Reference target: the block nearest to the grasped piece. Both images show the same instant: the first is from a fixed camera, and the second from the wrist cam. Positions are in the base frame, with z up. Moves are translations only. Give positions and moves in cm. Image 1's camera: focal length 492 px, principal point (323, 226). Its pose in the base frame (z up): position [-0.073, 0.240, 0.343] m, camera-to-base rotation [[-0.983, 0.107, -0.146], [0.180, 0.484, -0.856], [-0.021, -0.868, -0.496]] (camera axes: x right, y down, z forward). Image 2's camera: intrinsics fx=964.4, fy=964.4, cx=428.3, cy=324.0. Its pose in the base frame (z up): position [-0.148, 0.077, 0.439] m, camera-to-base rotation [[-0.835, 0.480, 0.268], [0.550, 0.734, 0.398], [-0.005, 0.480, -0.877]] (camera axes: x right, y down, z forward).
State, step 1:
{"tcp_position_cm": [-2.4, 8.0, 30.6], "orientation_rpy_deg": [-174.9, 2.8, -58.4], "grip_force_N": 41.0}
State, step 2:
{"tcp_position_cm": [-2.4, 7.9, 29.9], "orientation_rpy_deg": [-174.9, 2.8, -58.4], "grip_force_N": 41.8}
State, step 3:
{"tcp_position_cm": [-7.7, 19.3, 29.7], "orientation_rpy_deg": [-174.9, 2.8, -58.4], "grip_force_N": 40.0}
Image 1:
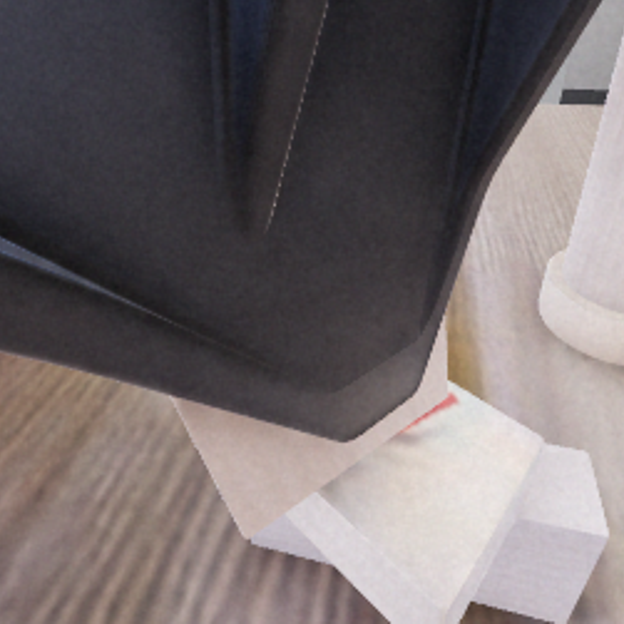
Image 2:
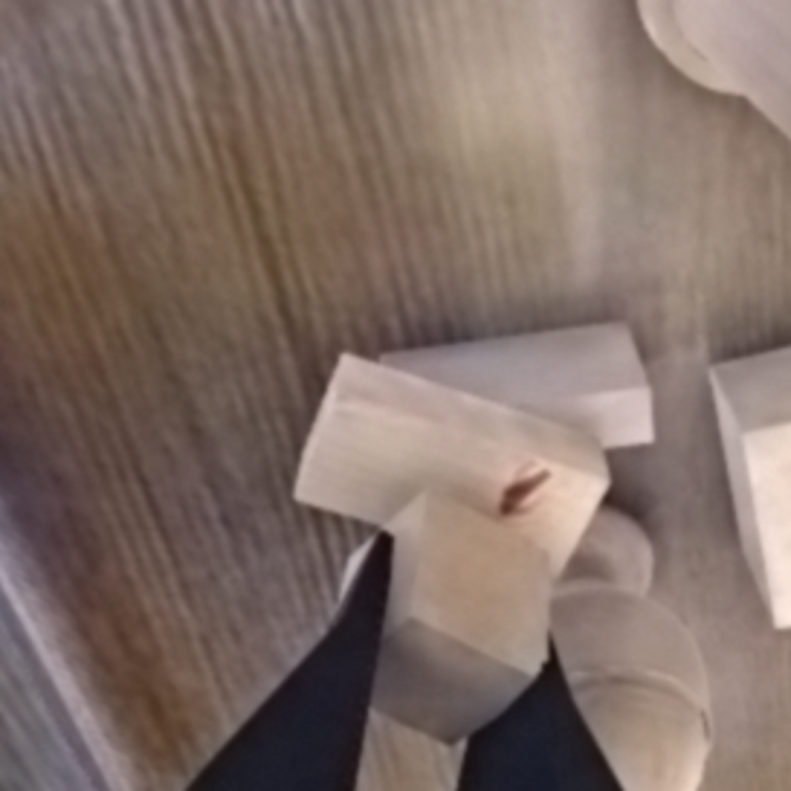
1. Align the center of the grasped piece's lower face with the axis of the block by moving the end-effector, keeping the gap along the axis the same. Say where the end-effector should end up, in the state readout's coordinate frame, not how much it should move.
[-8.3, 18.6, 29.7]

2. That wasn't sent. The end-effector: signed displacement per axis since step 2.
[-5.3, 11.4, -0.2]

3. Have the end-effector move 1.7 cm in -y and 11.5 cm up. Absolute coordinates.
[-7.7, 17.6, 41.2]
